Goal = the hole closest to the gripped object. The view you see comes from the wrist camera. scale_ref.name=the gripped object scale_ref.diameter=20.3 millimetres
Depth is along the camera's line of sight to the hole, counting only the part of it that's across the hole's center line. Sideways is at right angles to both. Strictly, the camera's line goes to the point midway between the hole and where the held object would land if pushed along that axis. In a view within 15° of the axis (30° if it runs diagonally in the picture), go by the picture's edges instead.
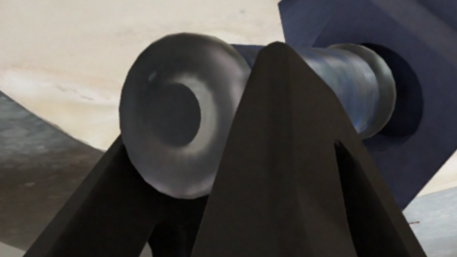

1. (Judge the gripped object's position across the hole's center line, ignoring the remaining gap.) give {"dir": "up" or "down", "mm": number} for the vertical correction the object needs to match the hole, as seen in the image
{"dir": "down", "mm": 3}

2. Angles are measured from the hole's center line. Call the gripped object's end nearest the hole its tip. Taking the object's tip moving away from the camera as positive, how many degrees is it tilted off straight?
7°

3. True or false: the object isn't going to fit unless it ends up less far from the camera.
True

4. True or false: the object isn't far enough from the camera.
False

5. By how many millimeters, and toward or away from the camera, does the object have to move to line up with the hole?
1 mm toward the camera.

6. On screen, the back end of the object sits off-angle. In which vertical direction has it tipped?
Up

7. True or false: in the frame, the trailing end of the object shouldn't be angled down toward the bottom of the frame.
False

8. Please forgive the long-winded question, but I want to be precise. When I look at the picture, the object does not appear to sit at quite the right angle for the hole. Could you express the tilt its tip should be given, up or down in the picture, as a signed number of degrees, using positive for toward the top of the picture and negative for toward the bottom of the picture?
+6°
